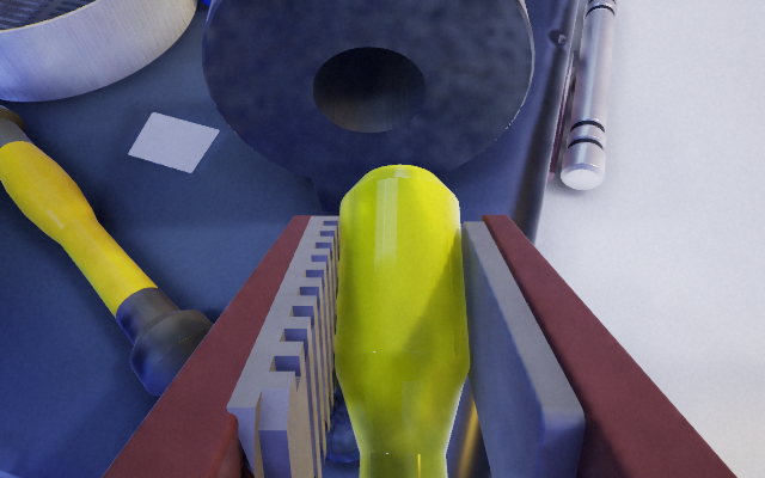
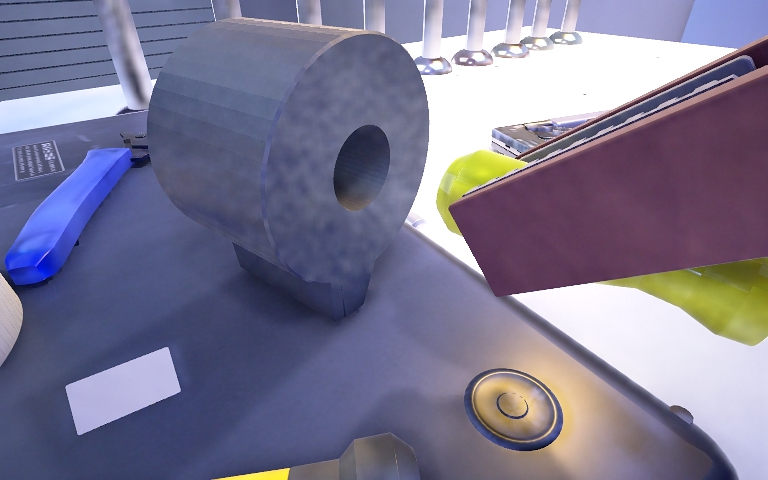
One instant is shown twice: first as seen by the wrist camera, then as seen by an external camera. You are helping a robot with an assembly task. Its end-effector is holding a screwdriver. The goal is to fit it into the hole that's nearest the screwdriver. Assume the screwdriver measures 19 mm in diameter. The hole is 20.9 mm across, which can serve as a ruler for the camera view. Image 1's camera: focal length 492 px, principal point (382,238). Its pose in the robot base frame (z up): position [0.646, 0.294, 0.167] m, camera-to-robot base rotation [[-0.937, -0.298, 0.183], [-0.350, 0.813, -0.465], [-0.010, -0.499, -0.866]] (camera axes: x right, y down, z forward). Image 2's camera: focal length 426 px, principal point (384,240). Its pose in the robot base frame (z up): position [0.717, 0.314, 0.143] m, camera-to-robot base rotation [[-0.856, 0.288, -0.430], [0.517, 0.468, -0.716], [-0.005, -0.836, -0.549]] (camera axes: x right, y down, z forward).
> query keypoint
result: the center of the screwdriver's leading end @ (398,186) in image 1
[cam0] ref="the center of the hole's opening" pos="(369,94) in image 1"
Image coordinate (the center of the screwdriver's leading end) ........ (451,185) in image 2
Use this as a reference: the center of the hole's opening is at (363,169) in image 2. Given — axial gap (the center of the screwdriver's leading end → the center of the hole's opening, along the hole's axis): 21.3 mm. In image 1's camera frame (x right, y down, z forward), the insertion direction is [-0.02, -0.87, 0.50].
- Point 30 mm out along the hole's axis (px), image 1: (370,233)
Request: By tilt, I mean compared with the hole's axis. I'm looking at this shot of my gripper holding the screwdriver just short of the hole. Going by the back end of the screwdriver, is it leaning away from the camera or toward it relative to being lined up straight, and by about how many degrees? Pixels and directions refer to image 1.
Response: Away from the camera, 4°
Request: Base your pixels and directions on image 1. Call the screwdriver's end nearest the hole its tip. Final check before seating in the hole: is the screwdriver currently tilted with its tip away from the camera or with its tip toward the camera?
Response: It is tilted with its tip 4° toward the camera.
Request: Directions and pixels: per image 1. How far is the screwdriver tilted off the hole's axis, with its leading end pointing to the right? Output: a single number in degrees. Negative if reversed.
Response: 1
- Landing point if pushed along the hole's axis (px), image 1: (394,93)
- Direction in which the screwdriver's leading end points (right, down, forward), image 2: [-0.78, -0.39, 0.48]
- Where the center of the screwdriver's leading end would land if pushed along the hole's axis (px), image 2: (375,162)
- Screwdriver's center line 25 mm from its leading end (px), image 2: (564,228)
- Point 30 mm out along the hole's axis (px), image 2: (478,205)
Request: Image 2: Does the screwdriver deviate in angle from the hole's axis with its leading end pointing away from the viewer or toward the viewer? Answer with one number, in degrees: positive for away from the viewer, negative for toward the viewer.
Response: -1
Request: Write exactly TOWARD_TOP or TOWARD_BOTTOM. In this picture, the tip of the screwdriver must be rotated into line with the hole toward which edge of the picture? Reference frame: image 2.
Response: TOWARD_BOTTOM
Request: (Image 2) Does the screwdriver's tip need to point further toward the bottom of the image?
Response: Yes
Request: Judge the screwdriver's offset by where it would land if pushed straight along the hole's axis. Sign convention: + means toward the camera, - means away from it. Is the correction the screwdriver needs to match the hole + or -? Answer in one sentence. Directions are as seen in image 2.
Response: The correction is +.
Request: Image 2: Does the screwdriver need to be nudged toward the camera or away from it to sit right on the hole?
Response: Toward it
